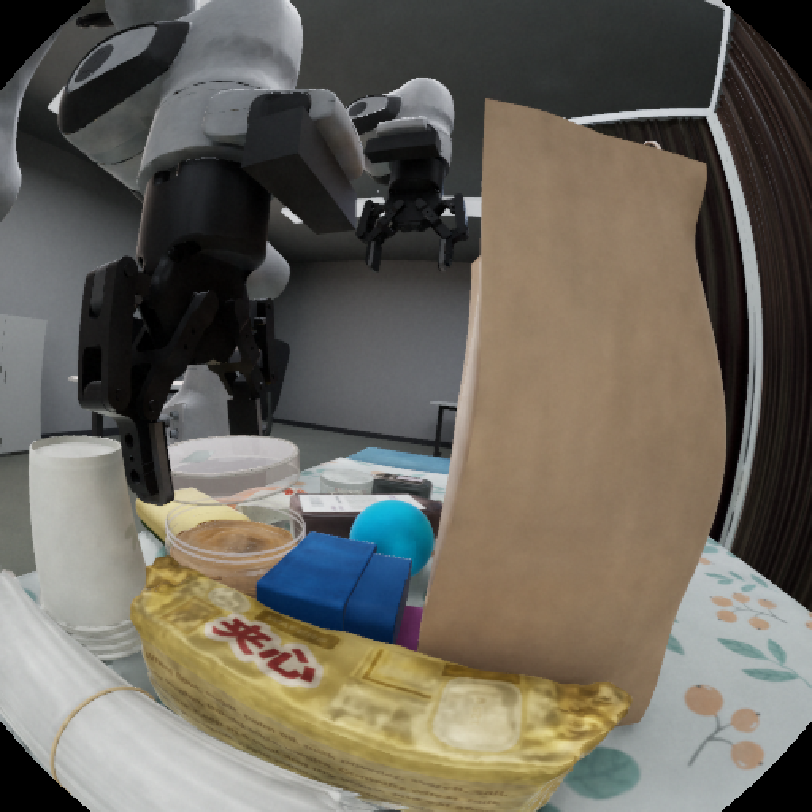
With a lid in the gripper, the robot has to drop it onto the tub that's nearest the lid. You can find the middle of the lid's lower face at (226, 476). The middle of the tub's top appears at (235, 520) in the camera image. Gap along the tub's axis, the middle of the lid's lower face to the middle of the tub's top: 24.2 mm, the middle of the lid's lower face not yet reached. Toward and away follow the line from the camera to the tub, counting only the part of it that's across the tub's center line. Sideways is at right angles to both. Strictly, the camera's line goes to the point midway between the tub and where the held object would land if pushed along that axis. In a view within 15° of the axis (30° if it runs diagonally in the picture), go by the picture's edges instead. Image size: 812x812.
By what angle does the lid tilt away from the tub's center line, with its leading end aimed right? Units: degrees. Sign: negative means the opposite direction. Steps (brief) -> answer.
Leading end at (226, 476)
10 mm back along its center line: (224, 459)
If it were straight, that would be at (226, 459)
The difference has a component of 2.0 px left
At about 1.79 px/mm, that's 2.0 / 1.79 = 1.1 mm
Its top leans asin(1.1 / 10) = 6° that way, so its leading end points right
Final answer: 6
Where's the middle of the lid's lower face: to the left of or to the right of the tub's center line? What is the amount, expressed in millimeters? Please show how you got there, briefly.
Leading end at (226, 476), tub at (235, 520)
Gap along the axis ≈ 24.2 mm
Pushed straight on, it lands at (227, 517)
Its miss has a component of 8.0 px left
Scale that way ≈ 1.73 px/mm
Offset = 8.0 / 1.73 = 4.6 mm
Final answer: 4.6 mm left
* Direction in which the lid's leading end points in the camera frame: [-0.01, 0.99, 0.12]
